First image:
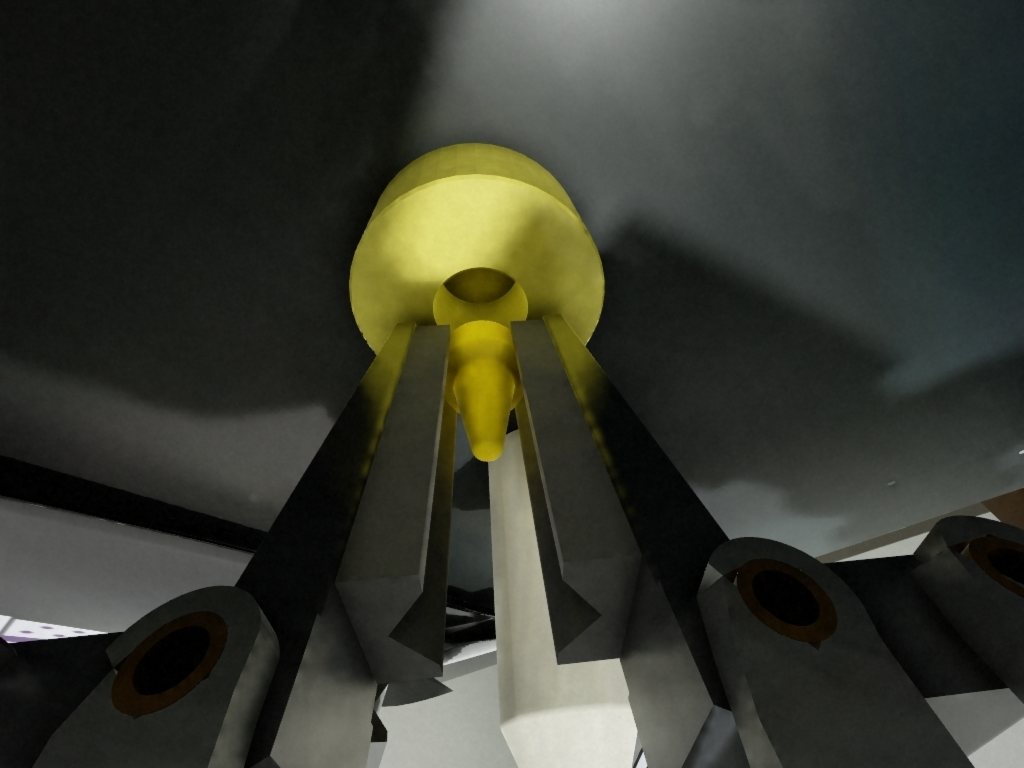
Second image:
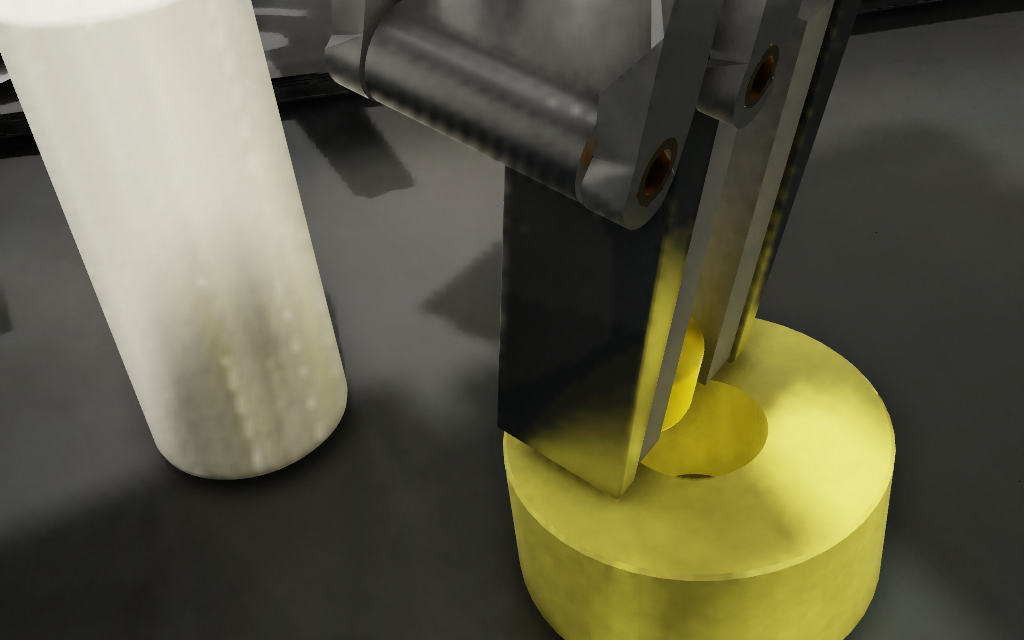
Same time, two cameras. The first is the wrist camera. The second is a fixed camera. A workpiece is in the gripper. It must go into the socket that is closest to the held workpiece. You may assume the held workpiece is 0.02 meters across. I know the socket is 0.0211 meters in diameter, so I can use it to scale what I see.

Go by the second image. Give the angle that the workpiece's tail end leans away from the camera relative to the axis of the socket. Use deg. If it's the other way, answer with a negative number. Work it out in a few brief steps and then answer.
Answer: Leading end at (624, 387)
10 mm back along its center line: (634, 340)
If it were straight, that would be at (621, 334)
The difference has a component of 5.0 px towards the camera
At about 4.34 px/mm, that's 5.0 / 4.34 = 1.2 mm
Its tail end leans asin(1.2 / 10) = 7° that way, so its leading end points away from the camera
Final answer: -7
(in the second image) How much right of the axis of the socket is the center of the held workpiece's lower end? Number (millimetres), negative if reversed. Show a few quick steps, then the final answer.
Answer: Leading end at (624, 387), socket at (693, 426)
Gap along the axis ≈ 2.1 mm
Pushed straight in, it lands at (625, 398)
Its miss has a component of 67.1 px left
Scale that way ≈ 6.83 px/mm
Offset = 67.1 / 6.83 = 9.8 mm
Final answer: -9.8
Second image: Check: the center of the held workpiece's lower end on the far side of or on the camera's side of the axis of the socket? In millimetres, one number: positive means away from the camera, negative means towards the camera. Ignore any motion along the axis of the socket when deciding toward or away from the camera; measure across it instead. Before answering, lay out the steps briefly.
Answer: The second image: leading end at (624, 387), socket at (693, 426)
The first image: leading end at (482, 358), socket at (481, 311)
Let g be the gap along the axis, d the offset away from the second image's camera, and s the offset to the right in the second image
s ≈ -9.8 mm
In the second image it looks 5.8 mm out along the axis: 0.73 g + 0.68 d + 0.03 s = 5.8
In the first image it looks -0.3 mm across the axis (right is positive): -0.84 d - 0.54 s = -0.3
Solving: g = 2.1 mm, d = 6.7 mm
Final answer: 6.7
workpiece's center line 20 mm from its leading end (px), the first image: (485, 404)
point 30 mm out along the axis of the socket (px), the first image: (486, 409)
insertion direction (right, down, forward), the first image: [-0.09, -0.68, 0.73]
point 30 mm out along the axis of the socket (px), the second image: (691, 255)
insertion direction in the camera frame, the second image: [0.11, 0.79, 0.60]
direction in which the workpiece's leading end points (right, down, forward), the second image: [-0.06, 0.71, 0.70]
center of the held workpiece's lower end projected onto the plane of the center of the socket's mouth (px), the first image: (482, 352)
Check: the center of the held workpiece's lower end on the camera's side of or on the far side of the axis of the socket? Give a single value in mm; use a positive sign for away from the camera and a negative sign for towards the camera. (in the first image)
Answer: 11.8
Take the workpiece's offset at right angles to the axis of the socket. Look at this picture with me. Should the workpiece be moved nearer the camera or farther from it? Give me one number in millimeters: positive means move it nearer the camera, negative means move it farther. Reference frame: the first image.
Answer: +11.8 mm
